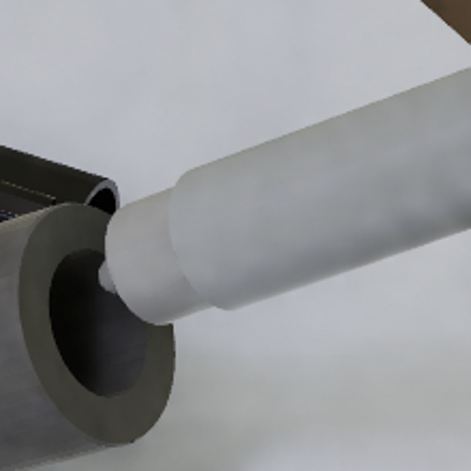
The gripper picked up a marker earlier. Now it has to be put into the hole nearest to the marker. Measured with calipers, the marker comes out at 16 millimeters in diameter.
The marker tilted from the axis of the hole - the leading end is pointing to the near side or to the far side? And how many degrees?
1° to the far side
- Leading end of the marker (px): (103, 279)
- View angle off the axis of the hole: 53°
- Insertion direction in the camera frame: [-0.80, 0.28, 0.53]

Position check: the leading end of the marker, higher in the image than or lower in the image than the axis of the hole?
Higher

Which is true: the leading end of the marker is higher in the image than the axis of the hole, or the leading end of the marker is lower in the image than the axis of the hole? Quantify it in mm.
4.4 mm higher
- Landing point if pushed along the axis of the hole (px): (92, 282)

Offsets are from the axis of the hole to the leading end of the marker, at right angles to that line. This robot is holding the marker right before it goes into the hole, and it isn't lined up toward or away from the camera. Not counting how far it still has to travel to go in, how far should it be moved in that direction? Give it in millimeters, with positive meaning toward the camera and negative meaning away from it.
+0.9 mm

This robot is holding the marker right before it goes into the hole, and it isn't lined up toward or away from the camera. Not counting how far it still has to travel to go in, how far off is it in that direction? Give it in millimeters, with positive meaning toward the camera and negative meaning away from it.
-0.9 mm
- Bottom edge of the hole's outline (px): (119, 396)
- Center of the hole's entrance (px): (98, 322)

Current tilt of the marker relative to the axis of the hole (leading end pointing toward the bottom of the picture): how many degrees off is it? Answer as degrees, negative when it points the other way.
2

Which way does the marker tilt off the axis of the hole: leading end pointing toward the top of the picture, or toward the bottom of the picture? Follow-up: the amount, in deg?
2° down
